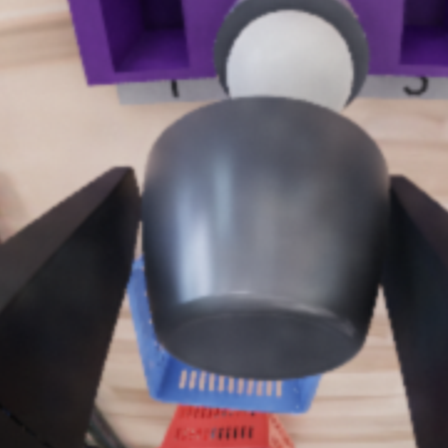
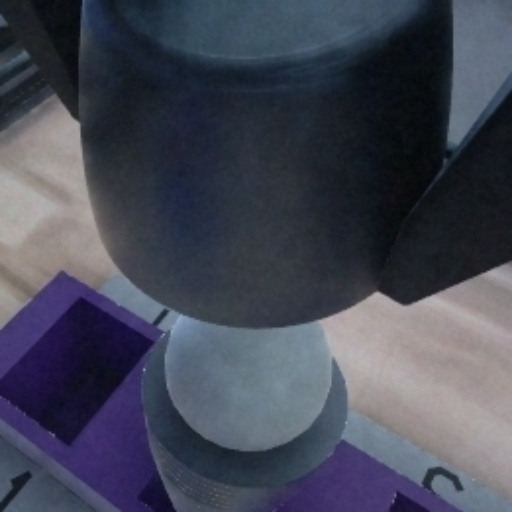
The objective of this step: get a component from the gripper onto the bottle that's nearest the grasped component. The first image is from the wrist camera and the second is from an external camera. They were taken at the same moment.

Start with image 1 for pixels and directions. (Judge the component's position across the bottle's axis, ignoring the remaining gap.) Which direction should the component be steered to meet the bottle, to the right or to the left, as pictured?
It should be steered to the right.
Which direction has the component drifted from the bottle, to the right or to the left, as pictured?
It has drifted to the left.
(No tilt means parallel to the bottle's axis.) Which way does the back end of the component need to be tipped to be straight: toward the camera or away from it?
The back end needs to be tipped toward the camera.
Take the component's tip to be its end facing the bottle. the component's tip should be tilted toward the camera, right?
no
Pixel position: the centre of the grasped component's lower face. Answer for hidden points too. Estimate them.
[266, 190]
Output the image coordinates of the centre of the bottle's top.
[289, 102]
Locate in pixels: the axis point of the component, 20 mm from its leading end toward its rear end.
[262, 286]
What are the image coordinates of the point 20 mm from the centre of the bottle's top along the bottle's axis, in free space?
[289, 149]
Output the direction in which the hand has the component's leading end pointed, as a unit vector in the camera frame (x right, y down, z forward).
[0.03, -0.78, 0.63]
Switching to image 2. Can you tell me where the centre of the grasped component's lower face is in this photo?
[254, 175]
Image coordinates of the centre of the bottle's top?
[255, 320]
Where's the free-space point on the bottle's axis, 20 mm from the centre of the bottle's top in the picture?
[270, 249]
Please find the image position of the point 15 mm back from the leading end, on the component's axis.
[256, 92]
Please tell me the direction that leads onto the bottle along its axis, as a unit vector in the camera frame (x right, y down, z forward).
[0.03, 0.59, 0.81]
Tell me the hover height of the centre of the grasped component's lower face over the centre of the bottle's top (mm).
33.1
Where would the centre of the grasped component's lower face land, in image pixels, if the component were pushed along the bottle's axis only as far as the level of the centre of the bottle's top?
[234, 310]
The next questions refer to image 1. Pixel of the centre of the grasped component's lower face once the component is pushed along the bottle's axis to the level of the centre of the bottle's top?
[271, 103]
